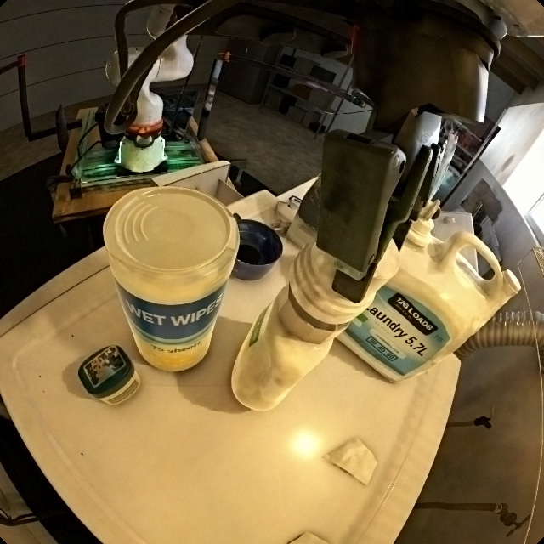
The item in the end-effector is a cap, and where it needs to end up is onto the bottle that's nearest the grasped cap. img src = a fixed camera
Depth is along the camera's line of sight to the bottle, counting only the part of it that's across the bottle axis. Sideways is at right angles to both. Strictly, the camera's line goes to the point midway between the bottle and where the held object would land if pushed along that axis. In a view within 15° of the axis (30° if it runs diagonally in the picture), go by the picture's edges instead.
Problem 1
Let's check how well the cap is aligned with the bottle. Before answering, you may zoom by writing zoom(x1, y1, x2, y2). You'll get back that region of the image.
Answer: zoom(250, 200, 400, 350)
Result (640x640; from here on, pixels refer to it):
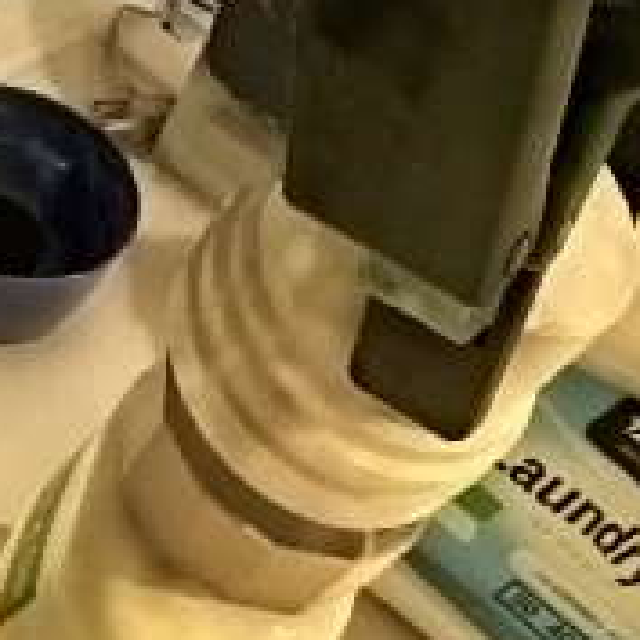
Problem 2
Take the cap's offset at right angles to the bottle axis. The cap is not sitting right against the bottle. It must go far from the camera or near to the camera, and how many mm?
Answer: Near to the camera, by 10 mm.
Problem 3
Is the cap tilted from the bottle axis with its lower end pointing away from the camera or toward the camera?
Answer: Away
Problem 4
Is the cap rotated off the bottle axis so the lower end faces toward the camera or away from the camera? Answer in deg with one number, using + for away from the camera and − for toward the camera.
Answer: +4
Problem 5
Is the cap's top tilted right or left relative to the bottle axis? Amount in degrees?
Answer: 3° right
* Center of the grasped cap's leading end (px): [333, 362]
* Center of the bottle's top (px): [312, 420]
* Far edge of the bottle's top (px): [379, 338]
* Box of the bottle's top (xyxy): [164, 294, 444, 564]
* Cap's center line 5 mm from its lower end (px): [345, 350]
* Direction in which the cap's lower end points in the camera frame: [-0.30, 0.52, 0.80]
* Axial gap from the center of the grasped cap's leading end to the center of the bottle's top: 7 mm
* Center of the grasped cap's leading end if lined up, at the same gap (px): [327, 402]
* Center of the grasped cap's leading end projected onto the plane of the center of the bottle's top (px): [319, 380]
